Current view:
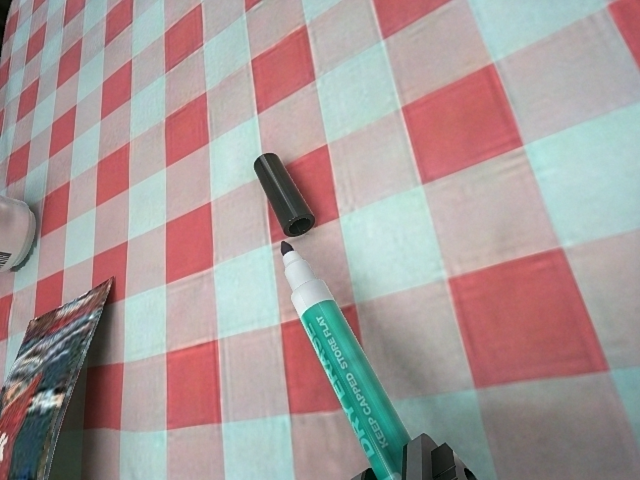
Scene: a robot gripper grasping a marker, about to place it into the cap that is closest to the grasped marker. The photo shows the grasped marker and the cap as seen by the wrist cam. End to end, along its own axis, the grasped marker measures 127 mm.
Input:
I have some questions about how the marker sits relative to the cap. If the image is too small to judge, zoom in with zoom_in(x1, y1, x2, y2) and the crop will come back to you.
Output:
zoom_in(210, 190, 330, 310)
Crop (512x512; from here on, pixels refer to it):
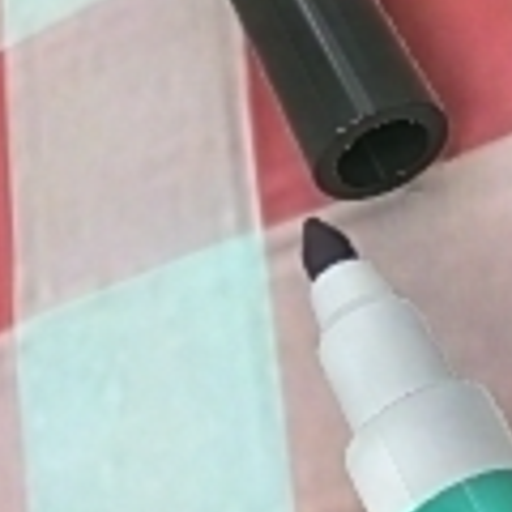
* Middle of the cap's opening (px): [383, 154]
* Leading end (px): [309, 220]
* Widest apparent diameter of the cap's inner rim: 100 px
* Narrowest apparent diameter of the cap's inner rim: 53 px
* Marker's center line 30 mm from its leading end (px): [435, 462]
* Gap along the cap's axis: 11.5 mm
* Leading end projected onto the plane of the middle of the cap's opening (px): [267, 134]
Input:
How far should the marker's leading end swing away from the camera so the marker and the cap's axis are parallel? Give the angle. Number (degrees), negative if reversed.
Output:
-4
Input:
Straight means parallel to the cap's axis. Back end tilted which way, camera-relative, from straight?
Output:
Toward the camera.
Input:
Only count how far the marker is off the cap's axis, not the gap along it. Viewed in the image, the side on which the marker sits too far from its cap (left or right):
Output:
Left
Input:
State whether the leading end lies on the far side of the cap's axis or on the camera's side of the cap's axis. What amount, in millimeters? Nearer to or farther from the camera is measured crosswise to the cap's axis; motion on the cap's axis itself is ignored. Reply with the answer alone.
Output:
Camera's side, 13.6 mm
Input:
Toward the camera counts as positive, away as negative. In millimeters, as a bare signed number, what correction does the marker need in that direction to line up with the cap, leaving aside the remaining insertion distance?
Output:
-13.6
